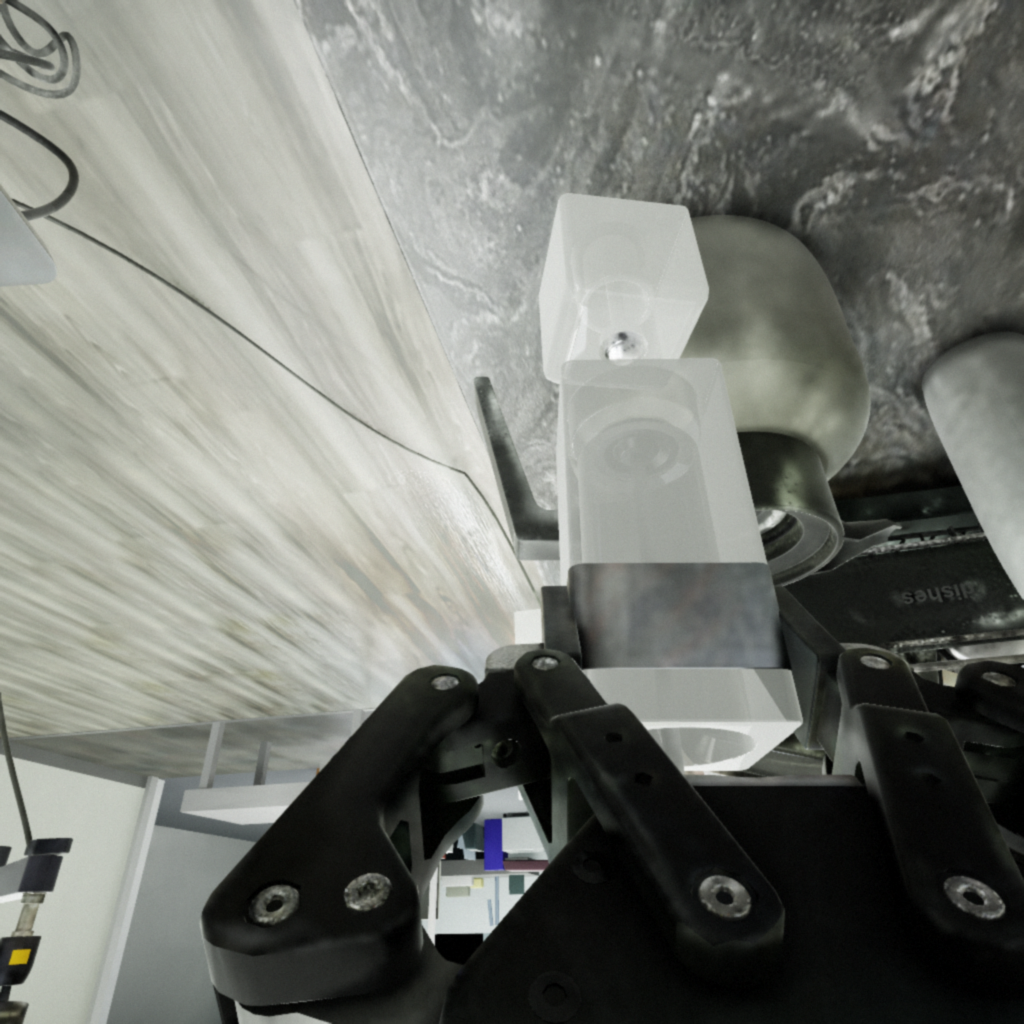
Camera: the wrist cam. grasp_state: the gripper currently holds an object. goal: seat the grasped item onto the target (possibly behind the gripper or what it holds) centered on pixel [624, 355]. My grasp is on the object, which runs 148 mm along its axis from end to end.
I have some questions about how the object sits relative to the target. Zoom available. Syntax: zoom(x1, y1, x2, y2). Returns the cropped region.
zoom(540, 260, 760, 480)
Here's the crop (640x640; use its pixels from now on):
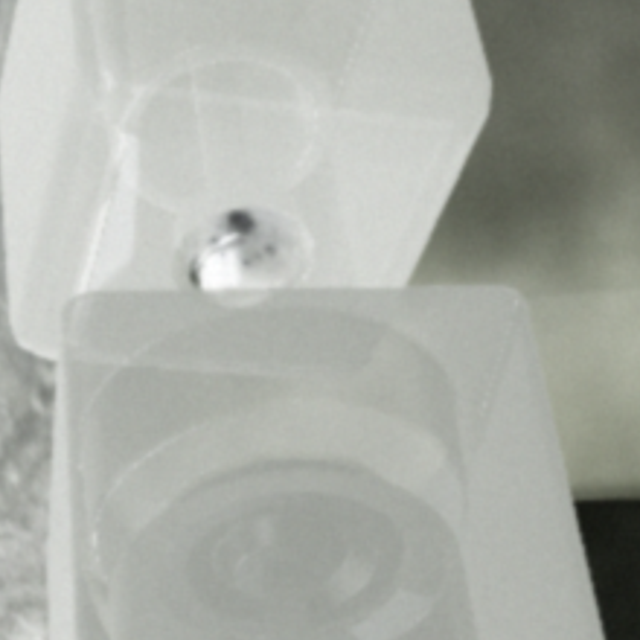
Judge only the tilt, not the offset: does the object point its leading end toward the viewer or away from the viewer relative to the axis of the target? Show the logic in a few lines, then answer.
Leading end at (265, 441)
20 mm back along its center line: (283, 585)
If it were straight, that would be at (287, 588)
The difference has a component of 3.2 px toward the viewer
At about 5.5 px/mm, that's 3.2 / 5.5 = 0.6 mm
Its tail end leans asin(0.6 / 20) = 2° that way, so its leading end points away from the viewer
So: Away
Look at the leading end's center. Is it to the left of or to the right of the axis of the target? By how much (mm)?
Left, 0.4 mm
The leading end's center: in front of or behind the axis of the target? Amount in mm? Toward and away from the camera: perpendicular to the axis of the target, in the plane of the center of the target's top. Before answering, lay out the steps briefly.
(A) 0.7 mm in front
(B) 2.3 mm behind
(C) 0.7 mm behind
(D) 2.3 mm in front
Leading end at (265, 441), target at (244, 279)
Gap along the axis ≈ 22.3 mm
Pushed straight on, it lands at (243, 293)
Its miss has a component of 14.3 px away from the viewer
Scale that way ≈ 6.1 px/mm
Offset = 14.3 / 6.1 = 2.3 mm
So: B
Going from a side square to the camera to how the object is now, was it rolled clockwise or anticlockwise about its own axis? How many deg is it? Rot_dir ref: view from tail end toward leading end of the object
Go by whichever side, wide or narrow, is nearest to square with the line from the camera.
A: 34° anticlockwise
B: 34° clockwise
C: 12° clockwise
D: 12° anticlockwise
C
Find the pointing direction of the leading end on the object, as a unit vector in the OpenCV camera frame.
[0.01, -0.84, 0.55]
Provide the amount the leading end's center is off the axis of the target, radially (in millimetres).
2.4 mm
